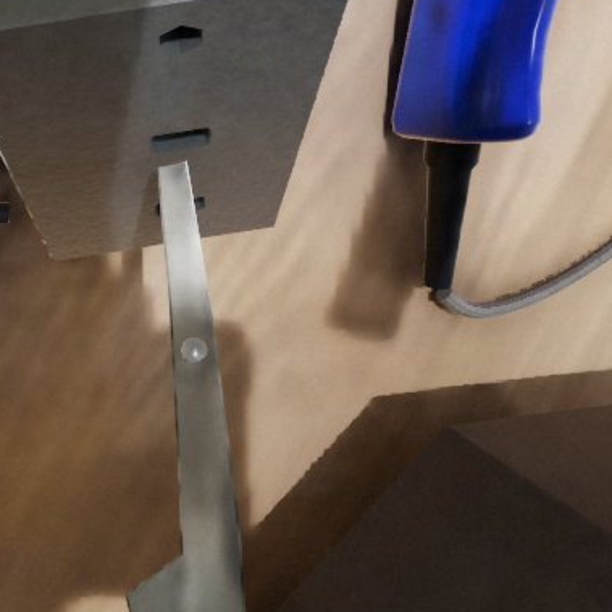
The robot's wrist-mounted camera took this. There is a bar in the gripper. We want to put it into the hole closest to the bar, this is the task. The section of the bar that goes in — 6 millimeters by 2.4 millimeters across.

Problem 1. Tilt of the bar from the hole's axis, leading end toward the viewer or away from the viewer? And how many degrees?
Away, 8°

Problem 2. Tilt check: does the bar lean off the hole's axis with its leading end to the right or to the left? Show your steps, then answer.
Leading end at [172, 164]
50 mm back along its center line: [202, 473]
If it were straight, that would be at [226, 475]
The difference has a component of 22.4 px to the left
At about 7.04 px/mm, that's 22.4 / 7.04 = 3.2 mm
Its tail end leans asin(3.2 / 50) = 4° that way, so its leading end points to the right
=> Right

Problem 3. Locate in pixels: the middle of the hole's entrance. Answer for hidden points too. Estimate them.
[180, 140]

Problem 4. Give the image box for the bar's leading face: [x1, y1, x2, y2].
[157, 159, 187, 170]

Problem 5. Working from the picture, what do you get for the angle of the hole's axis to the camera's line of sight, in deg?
64°

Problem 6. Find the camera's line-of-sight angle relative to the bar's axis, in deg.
58°

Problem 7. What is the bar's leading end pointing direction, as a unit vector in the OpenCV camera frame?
[-0.07, -0.91, 0.40]

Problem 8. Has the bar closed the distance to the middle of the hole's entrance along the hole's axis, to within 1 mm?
No

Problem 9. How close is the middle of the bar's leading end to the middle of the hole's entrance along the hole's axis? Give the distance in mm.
3.9 mm

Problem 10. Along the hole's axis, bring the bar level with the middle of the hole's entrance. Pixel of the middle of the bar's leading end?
[168, 143]
